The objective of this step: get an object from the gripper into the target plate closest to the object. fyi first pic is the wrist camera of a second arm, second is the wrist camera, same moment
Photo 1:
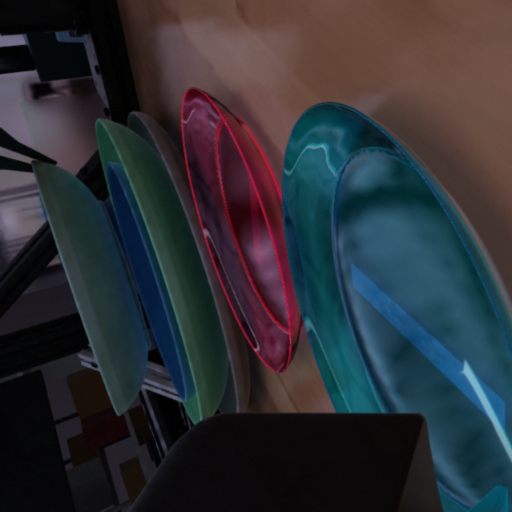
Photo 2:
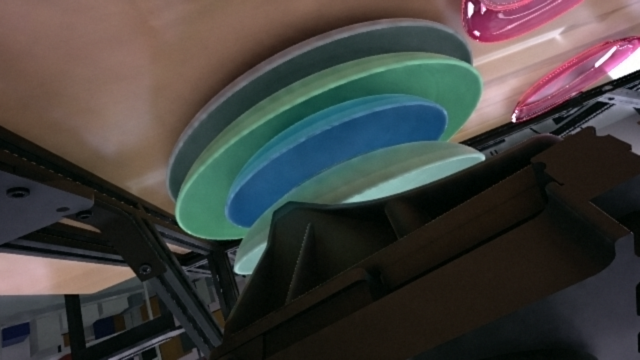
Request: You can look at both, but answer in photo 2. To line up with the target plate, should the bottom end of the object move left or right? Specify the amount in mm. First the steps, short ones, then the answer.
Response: Leading end at (342, 185), target plate at (339, 179)
Gap along the axis ≈ 9.8 mm
Pushed straight in, it lands at (337, 175)
Its miss has a component of 0.5 px left
Scale that way ≈ 1.17 px/mm
Offset = 0.5 / 1.17 = 0.4 mm
Final answer: 0.4 mm right
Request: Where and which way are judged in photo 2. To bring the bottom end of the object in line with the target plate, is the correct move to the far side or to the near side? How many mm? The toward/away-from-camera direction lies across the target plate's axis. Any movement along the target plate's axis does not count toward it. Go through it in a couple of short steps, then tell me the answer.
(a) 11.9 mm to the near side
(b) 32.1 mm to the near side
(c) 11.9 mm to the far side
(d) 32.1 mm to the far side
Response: Photo 2: leading end at (342, 185), target plate at (339, 179)
Photo 1: leading end at (127, 274), target plate at (145, 283)
Let g be the gap along the axis, d the offset away from photo 2's camera, and s the offset to the right in photo 2
s ≈ -0.5 mm
In photo 2 it looks 5.9 mm out along the axis: 0.96 g + 0.29 d = 5.9
In photo 1 it looks -10.6 mm across the axis (down is positive): 0.87 d + 0.49 s = -10.6
Solving: g = 9.7 mm, d = -11.9 mm
Final answer: c
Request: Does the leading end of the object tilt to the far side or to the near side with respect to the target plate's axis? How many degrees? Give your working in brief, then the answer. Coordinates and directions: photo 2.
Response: If it were straight, the object would be seen about 74° from end-on
It's seen about 75° from end-on
Its tail end leans 75 - 74 = 1° to the far side, so its leading end points to the near side
Final answer: 1° to the near side
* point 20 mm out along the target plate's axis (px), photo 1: (116, 291)
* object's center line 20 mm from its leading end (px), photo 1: (97, 283)
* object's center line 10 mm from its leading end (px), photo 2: (347, 196)
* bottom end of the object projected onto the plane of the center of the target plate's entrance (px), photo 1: (142, 270)
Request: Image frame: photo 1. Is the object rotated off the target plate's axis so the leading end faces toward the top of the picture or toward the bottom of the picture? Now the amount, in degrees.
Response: 0°
